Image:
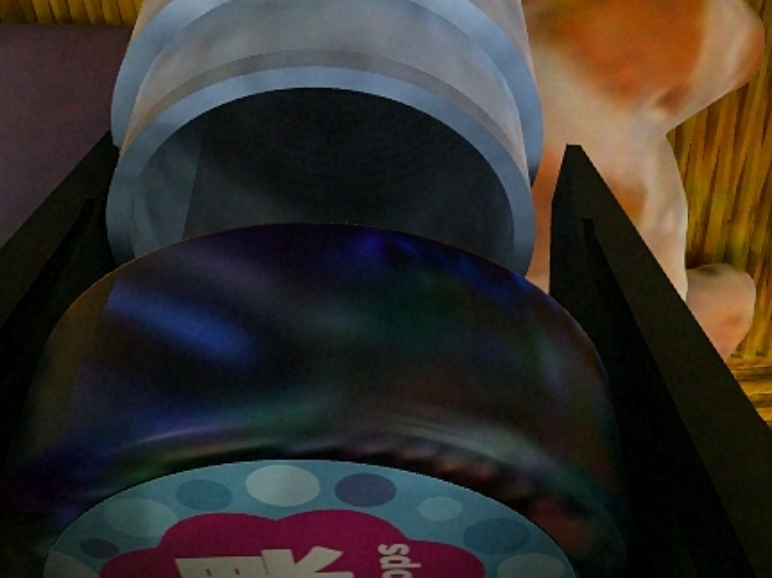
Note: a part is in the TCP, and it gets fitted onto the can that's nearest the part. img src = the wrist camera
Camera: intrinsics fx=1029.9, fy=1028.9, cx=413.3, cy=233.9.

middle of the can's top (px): (323, 244)
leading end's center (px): (327, 425)
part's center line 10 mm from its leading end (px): (320, 526)
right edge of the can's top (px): (535, 256)
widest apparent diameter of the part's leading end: 574 px
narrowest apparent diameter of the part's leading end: 348 px
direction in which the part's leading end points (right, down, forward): [0.00, -0.68, 0.73]
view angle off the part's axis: 54°
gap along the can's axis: 15.5 mm
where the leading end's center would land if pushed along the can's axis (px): (334, 295)
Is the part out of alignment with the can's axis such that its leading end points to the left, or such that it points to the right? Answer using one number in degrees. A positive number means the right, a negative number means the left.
1
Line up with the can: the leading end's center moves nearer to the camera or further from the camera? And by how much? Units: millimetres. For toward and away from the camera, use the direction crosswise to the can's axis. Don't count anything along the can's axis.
nearer, 6.9 mm
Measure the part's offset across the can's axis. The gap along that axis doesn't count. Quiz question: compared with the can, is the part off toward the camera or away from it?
Away from it
